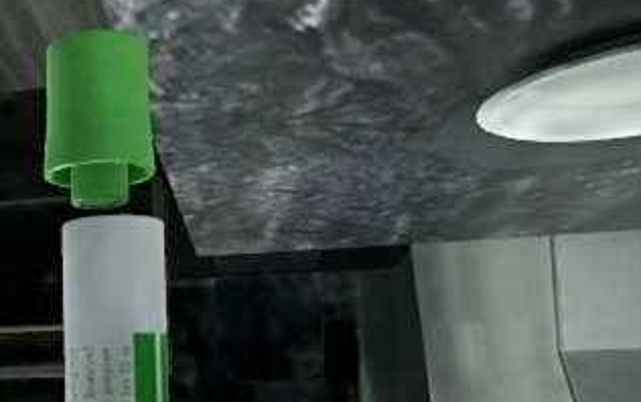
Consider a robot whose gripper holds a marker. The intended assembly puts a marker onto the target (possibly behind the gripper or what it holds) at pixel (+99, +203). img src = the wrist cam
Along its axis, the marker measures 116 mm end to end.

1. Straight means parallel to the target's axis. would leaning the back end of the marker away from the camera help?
no
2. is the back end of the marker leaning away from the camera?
yes
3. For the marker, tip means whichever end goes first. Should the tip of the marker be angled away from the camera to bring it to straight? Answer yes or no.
yes
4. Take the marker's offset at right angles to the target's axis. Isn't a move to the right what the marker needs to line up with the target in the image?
No
